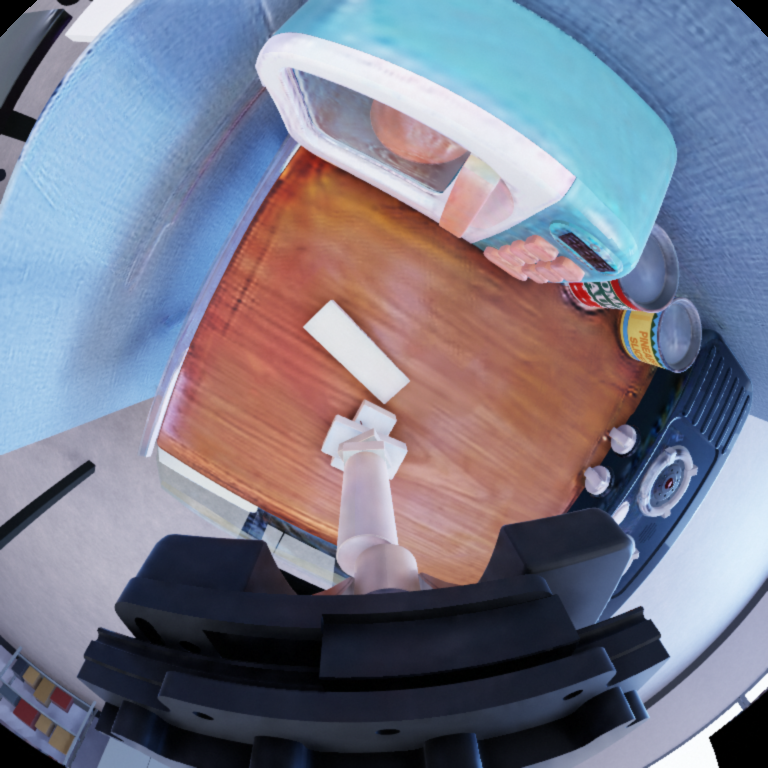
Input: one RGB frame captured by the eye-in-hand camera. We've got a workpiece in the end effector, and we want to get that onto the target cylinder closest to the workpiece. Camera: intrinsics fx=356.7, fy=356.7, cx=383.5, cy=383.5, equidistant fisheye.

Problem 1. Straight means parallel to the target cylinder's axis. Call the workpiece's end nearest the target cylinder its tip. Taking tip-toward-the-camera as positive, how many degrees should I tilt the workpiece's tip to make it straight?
4 degrees
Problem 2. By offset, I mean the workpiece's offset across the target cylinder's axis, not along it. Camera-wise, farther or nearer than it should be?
Farther
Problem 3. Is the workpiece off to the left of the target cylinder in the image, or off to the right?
It's off to the right.
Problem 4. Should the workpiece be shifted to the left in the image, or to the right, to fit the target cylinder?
It should be shifted to the left.
